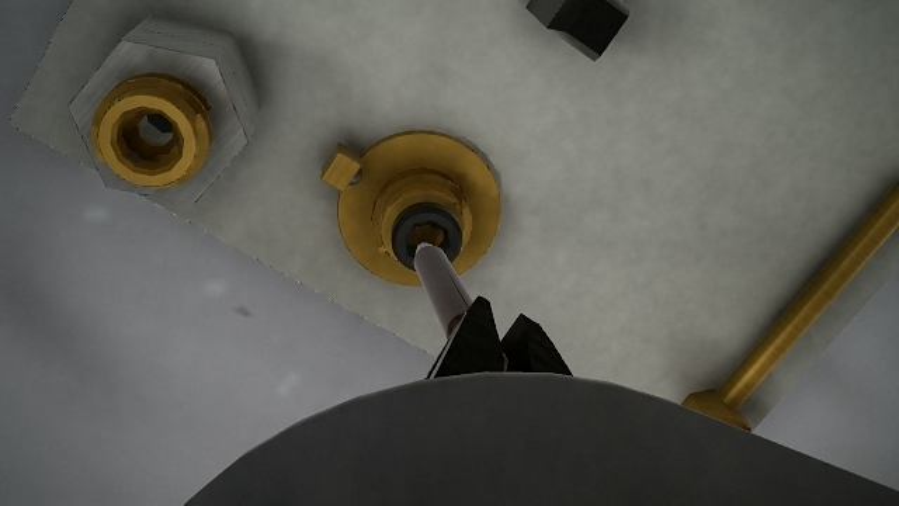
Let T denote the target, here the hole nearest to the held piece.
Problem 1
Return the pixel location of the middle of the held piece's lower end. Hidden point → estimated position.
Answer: [423, 249]

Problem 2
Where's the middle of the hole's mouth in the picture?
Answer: [427, 242]

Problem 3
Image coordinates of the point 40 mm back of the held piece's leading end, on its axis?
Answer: [450, 301]

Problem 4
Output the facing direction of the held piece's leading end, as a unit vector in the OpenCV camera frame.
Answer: [-0.16, -0.27, 0.95]

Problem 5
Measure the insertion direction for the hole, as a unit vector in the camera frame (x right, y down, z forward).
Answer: [-0.09, -0.40, 0.91]

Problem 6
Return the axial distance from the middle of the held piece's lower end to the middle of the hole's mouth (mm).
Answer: 6 mm

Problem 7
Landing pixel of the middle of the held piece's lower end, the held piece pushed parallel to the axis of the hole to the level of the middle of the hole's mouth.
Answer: [422, 238]

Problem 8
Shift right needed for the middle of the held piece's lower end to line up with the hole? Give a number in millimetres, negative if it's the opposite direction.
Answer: 1

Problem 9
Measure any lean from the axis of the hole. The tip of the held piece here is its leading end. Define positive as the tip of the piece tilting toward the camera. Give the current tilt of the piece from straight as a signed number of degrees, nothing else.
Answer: -7

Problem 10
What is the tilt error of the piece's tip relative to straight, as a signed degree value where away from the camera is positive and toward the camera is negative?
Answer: +7°

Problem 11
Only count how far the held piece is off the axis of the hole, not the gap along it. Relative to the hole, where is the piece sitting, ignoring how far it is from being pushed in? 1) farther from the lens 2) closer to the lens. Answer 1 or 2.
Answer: 2

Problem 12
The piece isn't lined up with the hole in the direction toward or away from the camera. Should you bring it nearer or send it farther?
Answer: Farther

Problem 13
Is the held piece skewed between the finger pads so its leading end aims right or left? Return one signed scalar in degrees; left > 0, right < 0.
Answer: 0

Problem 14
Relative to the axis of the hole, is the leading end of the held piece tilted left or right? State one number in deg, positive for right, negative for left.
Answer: -5

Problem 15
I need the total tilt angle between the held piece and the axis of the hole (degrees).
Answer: 9 deg
